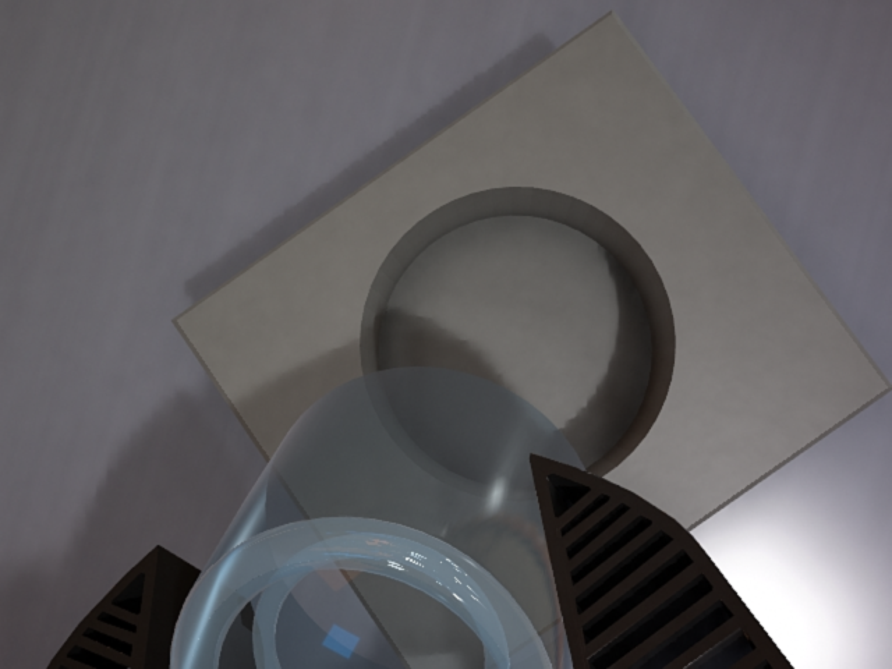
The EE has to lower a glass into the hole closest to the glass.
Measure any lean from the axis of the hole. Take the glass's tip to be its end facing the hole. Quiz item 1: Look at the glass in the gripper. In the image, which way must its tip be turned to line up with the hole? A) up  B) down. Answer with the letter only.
B
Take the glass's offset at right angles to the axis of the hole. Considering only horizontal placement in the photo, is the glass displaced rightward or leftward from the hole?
It's displaced leftward.
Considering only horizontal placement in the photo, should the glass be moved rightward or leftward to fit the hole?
It should be moved rightward.
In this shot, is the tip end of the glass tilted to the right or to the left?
It's tilted to the right.
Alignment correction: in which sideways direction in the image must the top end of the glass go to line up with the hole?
Right
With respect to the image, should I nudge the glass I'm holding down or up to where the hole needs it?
up
